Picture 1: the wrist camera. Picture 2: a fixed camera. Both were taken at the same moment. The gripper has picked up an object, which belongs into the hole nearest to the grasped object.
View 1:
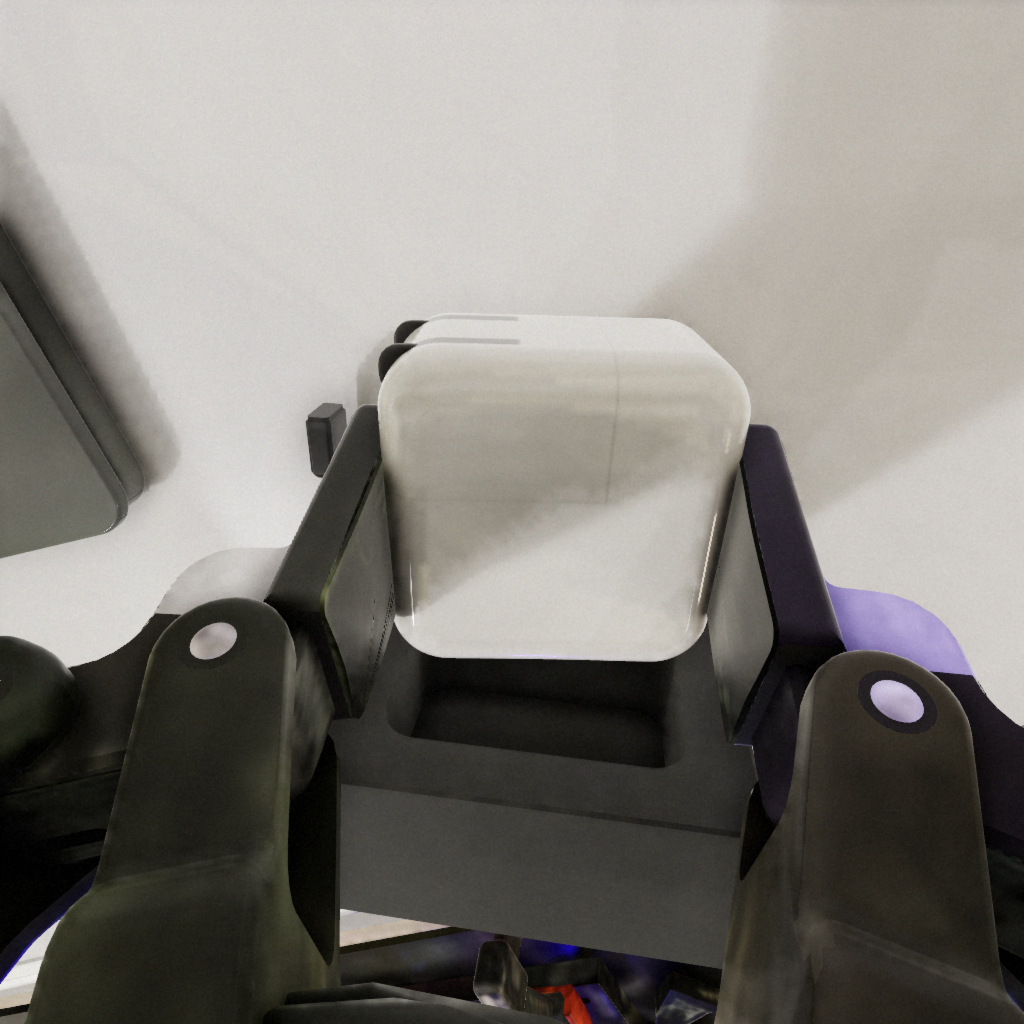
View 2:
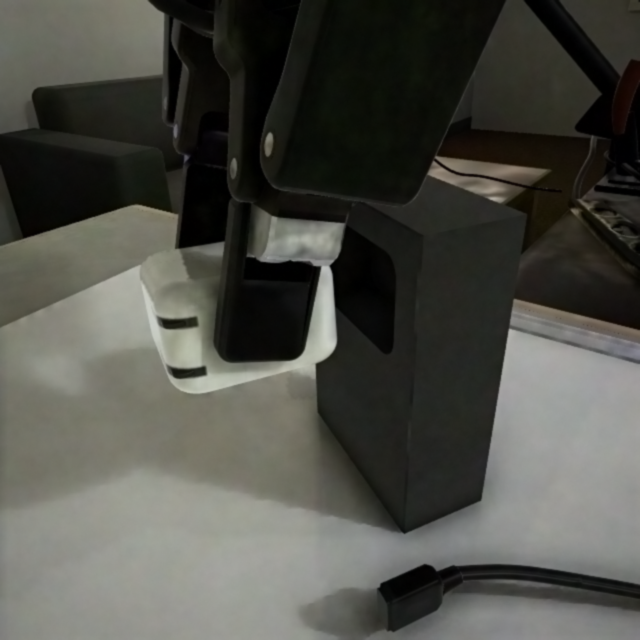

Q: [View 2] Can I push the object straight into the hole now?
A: Not yet. Roll the object 8° clockwise, as seen from its rear end. Then guide it straight in.

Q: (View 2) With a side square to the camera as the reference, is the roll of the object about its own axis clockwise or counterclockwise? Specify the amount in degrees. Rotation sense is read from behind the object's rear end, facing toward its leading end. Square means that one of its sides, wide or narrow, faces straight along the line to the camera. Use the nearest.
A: Clockwise, 20°

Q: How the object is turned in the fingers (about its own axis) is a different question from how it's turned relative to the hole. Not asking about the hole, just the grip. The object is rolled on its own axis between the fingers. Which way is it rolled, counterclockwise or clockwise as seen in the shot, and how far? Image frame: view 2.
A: Counterclockwise, 6°

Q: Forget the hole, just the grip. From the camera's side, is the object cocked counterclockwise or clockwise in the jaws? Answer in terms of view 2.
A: counterclockwise
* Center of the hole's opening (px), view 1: (539, 680)
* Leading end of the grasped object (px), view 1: (544, 614)
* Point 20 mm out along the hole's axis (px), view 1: (545, 583)
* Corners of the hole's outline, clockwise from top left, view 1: (425, 611), (673, 638), (691, 772), (374, 732)
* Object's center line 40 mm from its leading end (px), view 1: (560, 371)
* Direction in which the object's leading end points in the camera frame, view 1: [-0.03, 0.88, 0.48]
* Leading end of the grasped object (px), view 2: (311, 289)
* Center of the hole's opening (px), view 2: (353, 279)
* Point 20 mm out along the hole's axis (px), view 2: (291, 293)
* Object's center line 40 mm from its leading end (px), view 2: (172, 318)
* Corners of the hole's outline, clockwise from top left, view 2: (319, 206), (396, 258), (392, 362), (322, 293)
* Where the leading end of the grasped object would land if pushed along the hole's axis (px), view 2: (353, 279)
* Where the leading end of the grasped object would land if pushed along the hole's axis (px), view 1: (539, 680)
